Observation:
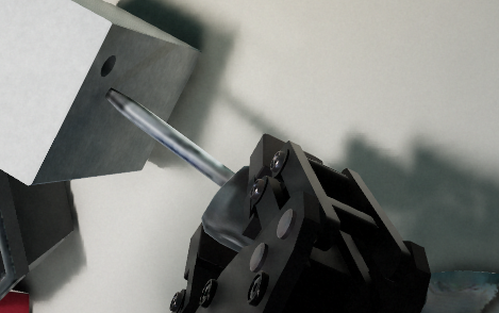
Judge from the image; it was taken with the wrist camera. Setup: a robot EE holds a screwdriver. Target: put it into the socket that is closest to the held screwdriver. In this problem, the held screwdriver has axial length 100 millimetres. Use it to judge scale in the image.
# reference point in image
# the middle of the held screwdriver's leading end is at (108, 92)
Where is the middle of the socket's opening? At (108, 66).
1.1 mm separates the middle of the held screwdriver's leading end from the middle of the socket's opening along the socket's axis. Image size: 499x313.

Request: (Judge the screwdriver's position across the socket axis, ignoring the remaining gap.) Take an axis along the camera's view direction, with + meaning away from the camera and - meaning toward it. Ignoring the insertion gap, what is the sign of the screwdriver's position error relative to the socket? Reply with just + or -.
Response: +
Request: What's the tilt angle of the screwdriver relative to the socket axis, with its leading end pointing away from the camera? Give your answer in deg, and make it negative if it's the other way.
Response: -6
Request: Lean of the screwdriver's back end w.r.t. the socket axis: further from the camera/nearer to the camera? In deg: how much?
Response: Further, 6 deg
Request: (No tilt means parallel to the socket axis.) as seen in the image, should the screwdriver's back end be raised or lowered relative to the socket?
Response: it should be raised.
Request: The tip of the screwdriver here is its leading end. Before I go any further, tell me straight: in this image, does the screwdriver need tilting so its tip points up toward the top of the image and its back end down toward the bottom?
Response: No
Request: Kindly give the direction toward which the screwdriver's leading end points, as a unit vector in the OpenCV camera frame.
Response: [-0.79, -0.60, 0.09]
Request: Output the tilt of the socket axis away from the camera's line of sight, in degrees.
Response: 66 deg
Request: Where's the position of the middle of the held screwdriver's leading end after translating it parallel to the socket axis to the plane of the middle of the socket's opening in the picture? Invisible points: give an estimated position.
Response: (104, 90)
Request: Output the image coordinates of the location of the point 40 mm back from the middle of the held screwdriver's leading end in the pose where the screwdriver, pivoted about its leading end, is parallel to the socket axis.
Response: (235, 164)
